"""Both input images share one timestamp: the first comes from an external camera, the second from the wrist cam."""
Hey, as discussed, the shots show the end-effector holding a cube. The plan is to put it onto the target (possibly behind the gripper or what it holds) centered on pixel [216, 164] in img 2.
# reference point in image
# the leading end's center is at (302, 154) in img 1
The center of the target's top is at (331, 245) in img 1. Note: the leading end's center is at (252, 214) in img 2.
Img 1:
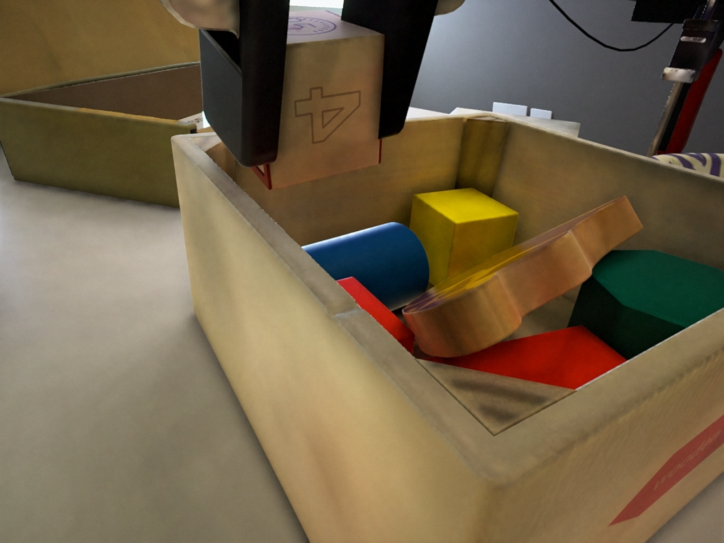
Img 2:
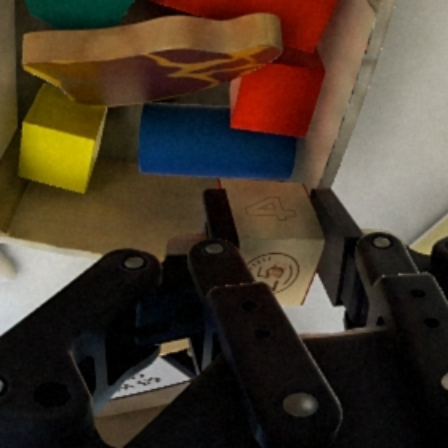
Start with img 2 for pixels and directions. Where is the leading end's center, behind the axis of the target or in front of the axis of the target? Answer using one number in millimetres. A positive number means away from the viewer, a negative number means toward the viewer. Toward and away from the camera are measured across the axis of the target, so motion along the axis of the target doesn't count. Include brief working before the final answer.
Img 2: leading end at (252, 214), target at (216, 164)
Img 1: leading end at (302, 154), target at (331, 245)
Let g be the gap along the axis, d the offset away from img 2's camera, and s the offset to the right in img 2
s ≈ 12.7 mm
In img 2 it looks 16.9 mm out along the axis: 0.63 g + 0.78 d - 0.04 s = 16.9
In img 1 it looks 22.9 mm out along the axis: 0.89 g + 0.34 d - 0.29 s = 22.9
Solving: g = 30.9 mm, d = -2.6 mm
Final answer: -2.6
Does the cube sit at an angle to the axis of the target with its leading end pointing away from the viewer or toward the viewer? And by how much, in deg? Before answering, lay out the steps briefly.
Leading end at (252, 214)
20 mm back along its center line: (262, 253)
If it were straight, that would be at (254, 258)
The difference has a component of 4.1 px toward the viewer
At about 2.1 px/mm, that's 4.1 / 2.1 = 2.0 mm
Its rear end leans asin(2.0 / 20) = 6° that way, so its leading end points away from the viewer
Final answer: Away, 6°
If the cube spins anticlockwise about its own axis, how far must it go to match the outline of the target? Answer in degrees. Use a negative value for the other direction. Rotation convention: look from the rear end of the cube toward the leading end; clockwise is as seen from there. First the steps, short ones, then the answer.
Across its leading end, its midline runs from (209, 211) to (293, 216)
Matched to the target, that would run from (209, 215) to (294, 212)
So it's rolled about 7° clockwise
Final answer: 7
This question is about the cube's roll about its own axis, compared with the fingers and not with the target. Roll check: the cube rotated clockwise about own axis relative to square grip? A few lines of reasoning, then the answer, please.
Across its leading end, its midline runs from (209, 211) to (293, 216)
Square in the fingers, that would run from (209, 215) to (294, 212)
So it's rolled about 7° clockwise
Final answer: Yes
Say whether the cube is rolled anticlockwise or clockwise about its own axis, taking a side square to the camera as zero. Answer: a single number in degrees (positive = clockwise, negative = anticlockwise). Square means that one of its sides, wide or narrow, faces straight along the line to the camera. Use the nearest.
24
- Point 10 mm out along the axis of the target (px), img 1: (332, 215)
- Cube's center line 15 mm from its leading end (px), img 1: (300, 94)
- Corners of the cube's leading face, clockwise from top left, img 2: (217, 176), (303, 182), (283, 247), (202, 243)
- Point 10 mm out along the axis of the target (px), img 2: (216, 181)
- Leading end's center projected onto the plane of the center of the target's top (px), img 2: (249, 158)
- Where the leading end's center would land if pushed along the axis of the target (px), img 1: (303, 260)
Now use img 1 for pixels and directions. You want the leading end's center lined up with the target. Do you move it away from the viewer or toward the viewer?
Away
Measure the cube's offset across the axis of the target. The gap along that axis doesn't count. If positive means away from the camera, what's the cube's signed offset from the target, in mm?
-9.8 mm
